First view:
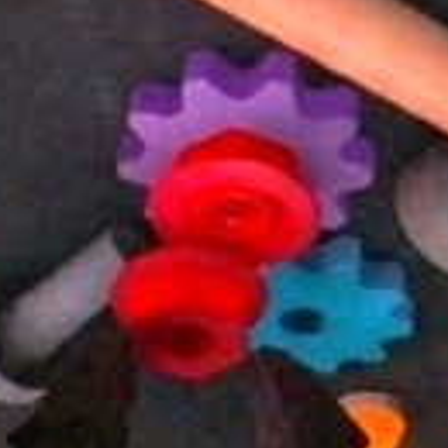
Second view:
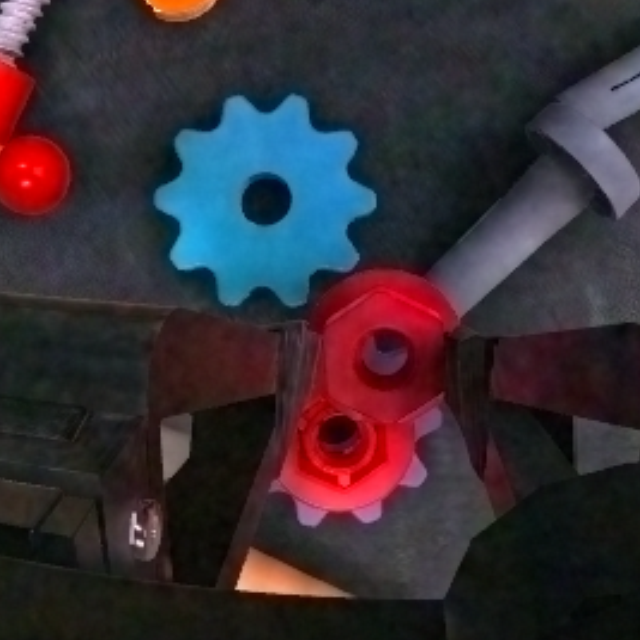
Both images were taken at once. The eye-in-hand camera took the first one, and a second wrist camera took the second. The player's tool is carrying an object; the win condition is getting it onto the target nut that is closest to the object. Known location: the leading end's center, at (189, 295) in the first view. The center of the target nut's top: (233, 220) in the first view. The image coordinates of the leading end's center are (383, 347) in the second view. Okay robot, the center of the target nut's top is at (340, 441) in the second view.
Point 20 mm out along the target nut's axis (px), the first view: (225, 303)
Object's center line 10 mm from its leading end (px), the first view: (189, 332)
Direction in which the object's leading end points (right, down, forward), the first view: [0.02, -0.76, 0.65]
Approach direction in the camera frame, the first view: [0.12, -0.82, 0.57]
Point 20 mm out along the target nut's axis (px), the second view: (346, 464)
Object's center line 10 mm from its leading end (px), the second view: (384, 357)
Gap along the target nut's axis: 4.5 mm
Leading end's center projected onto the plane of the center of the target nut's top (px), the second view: (381, 345)
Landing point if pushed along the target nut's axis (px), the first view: (191, 279)
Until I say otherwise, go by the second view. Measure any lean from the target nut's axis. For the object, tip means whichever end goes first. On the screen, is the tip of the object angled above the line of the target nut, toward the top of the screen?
Yes
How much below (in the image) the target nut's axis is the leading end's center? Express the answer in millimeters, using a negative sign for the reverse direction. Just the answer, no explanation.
-21.7
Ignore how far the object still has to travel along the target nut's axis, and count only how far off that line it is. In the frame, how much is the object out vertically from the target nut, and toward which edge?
21.7 mm, toward the top edge
